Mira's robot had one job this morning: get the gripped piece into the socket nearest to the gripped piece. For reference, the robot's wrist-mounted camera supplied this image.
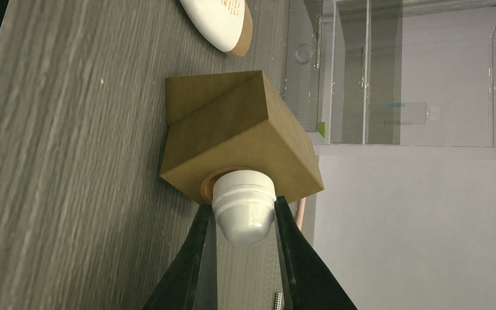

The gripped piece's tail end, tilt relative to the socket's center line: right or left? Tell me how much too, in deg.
Right, 0.8°
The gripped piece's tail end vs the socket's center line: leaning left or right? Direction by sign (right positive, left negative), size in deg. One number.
0.8
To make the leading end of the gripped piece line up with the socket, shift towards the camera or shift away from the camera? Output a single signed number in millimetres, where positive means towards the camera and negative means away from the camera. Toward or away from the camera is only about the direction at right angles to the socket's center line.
-6.0
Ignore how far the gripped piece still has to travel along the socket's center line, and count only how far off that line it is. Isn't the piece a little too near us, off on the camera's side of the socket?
Yes
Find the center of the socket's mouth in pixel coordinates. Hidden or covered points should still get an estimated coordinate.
(237,191)
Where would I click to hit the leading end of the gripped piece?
(243,189)
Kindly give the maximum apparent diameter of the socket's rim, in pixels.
64 px
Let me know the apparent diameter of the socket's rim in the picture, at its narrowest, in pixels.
39 px
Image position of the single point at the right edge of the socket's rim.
(268,190)
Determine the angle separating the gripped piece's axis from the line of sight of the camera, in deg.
53.0°
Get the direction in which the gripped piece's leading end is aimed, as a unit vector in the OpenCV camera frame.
[-0.06, -0.73, 0.69]
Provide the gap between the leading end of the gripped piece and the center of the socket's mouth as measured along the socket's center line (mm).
3.6 mm
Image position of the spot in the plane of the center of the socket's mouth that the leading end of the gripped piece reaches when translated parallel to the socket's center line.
(243,184)
